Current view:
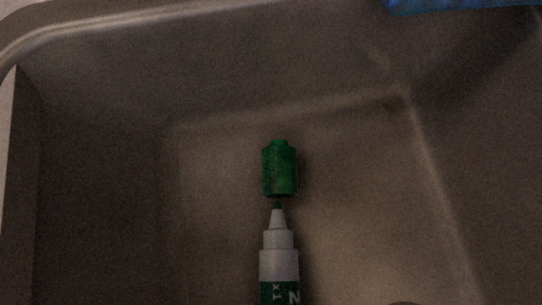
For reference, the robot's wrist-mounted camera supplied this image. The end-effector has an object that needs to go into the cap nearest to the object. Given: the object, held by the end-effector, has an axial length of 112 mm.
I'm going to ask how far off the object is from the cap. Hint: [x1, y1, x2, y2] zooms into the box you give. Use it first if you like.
[220, 170, 320, 270]
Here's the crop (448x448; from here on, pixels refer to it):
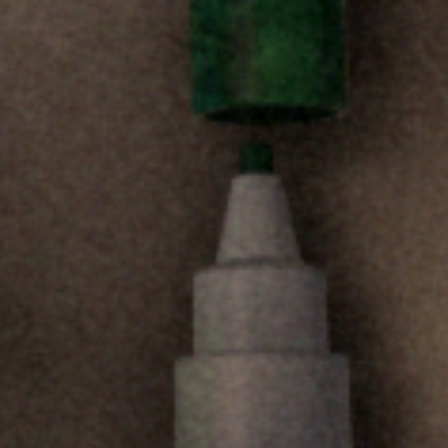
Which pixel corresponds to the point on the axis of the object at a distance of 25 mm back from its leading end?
(262, 390)
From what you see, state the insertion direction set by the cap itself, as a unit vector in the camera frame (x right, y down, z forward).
[-0.03, -0.96, 0.28]
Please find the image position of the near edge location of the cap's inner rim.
(270, 106)
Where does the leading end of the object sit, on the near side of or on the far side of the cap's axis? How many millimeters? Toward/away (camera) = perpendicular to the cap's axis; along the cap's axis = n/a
Hard to tell from this view: probably between 3 mm to the near side and 11 mm to the far side. I'd look again from closer, or from another side.
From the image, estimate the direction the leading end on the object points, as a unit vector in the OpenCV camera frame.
[-0.02, -0.92, 0.39]
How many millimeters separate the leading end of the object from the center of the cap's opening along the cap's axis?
3 mm
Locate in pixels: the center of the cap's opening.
(270, 115)
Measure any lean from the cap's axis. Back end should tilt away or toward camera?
away
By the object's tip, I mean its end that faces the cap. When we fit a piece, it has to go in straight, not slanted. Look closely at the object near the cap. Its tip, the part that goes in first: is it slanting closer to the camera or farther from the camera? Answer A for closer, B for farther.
B
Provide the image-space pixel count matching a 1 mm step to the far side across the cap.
1.3
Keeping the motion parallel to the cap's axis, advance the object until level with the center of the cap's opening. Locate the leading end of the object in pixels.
(254, 119)
